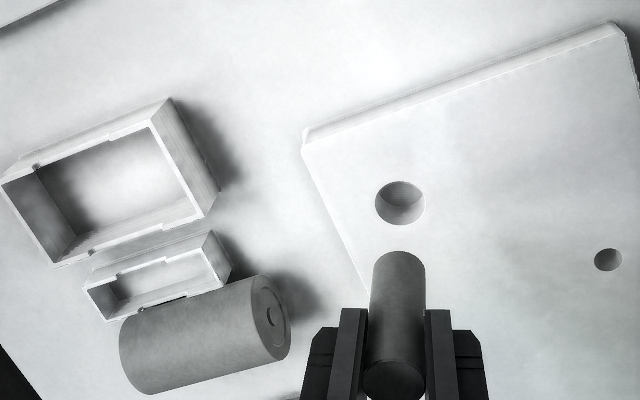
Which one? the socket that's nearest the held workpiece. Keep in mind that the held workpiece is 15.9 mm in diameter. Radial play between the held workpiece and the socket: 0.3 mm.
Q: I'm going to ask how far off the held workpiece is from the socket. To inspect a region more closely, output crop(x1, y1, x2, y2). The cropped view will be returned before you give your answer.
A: crop(220, 70, 550, 400)
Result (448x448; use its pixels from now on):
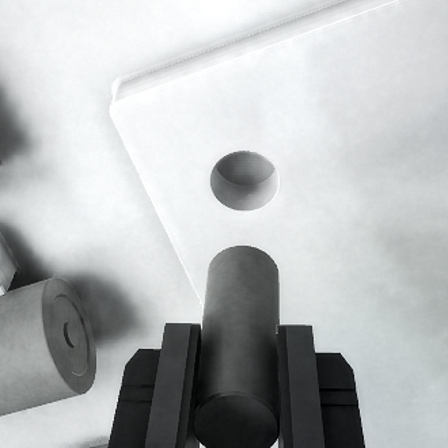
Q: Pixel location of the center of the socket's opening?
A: (244, 181)
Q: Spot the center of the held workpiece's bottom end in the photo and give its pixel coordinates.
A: (243, 274)
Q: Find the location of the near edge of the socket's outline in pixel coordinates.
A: (245, 151)
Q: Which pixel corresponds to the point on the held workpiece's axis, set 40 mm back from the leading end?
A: (237, 393)
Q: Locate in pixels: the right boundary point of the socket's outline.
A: (278, 183)
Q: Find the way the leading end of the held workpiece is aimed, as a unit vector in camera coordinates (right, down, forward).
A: [0.12, -0.47, 0.87]
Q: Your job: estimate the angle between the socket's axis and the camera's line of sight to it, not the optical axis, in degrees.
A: 28°
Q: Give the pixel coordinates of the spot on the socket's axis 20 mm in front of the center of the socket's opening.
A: (242, 222)
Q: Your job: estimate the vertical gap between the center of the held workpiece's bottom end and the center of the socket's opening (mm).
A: 30.5 mm
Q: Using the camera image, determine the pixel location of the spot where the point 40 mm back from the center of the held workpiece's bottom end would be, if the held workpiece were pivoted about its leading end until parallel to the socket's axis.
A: (237, 391)
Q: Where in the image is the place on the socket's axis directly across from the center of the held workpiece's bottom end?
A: (240, 246)
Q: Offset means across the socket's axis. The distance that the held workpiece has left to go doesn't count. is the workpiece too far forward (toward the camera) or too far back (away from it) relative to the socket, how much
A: too far back, 7.3 mm
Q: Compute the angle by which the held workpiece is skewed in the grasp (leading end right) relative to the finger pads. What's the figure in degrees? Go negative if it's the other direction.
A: 1
